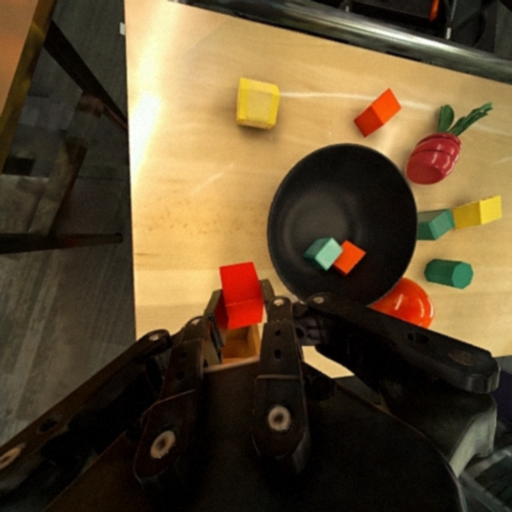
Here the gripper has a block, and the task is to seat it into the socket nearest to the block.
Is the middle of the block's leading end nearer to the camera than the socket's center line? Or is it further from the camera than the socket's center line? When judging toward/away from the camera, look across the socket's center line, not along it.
further

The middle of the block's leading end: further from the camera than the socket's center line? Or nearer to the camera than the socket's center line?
further

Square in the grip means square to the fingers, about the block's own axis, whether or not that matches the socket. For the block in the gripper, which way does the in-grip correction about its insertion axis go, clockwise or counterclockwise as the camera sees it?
clockwise

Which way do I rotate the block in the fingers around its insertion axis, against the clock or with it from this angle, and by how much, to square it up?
With the clock, 5°

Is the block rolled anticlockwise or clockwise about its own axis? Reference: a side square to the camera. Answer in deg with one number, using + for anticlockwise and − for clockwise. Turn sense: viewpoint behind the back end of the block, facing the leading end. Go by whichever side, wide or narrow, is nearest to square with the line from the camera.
8

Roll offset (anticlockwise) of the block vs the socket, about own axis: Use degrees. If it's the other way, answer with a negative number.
6

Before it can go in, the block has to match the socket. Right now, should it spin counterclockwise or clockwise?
clockwise

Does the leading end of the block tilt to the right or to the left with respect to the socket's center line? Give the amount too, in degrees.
7 degrees right

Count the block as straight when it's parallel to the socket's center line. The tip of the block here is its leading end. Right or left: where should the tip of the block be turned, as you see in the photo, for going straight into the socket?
left

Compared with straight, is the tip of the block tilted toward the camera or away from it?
The tip is tilted 20° away from the camera.

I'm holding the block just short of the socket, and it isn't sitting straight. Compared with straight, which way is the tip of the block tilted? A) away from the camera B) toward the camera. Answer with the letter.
A
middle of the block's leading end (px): (241, 306)
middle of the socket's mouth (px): (237, 338)
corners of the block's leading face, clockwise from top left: (223, 292), (252, 286), (262, 322), (228, 330)
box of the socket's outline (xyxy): [220, 321, 257, 358]
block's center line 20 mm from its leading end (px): (241, 293)
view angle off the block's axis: 30 degrees
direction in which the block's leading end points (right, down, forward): [-0.03, 0.70, 0.71]
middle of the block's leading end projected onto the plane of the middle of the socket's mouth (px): (237, 328)
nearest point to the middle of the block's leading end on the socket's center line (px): (241, 315)
